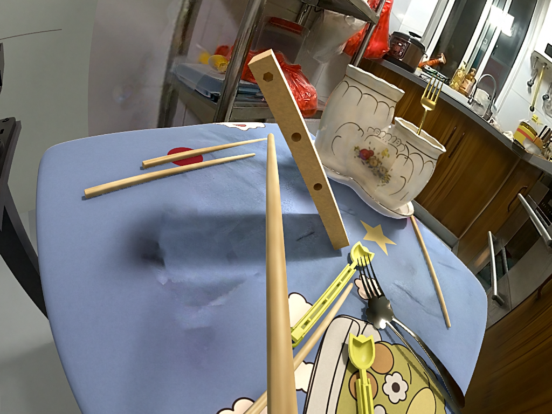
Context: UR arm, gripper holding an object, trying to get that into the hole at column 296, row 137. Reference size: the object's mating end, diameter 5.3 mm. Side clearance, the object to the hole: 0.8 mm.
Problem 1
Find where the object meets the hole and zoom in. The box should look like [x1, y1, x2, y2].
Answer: [220, 80, 320, 180]
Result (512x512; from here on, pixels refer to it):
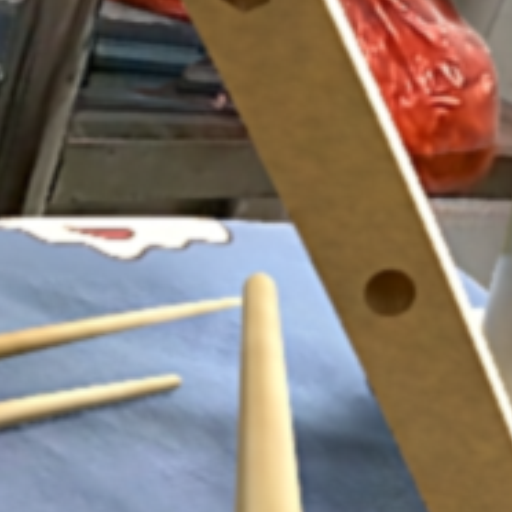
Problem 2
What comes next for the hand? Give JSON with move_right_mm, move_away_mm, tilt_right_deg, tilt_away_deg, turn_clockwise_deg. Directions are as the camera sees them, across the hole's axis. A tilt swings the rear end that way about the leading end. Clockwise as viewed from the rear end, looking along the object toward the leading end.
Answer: {"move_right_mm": 16.3, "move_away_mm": 10.3, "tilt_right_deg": -1, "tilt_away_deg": -1, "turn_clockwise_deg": 0}
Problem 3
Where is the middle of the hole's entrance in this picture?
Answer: (390, 293)
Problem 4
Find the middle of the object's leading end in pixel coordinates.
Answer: (259, 283)
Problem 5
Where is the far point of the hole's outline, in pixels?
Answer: (392, 316)
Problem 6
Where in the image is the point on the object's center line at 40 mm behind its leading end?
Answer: (265, 452)
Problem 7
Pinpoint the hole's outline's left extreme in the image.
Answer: (363, 296)
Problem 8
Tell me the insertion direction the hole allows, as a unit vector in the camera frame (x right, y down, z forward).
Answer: [-0.02, -0.63, 0.77]
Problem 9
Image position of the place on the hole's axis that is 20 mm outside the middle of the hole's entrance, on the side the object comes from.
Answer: (404, 358)
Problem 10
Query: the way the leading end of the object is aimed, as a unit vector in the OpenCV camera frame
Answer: [-0.03, -0.64, 0.77]
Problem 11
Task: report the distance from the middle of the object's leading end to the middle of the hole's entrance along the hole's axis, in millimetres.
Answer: 16.1 mm
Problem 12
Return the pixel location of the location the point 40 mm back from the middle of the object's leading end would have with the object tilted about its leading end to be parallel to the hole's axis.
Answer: (259, 449)
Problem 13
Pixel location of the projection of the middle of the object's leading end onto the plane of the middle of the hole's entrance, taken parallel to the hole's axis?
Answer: (259, 236)
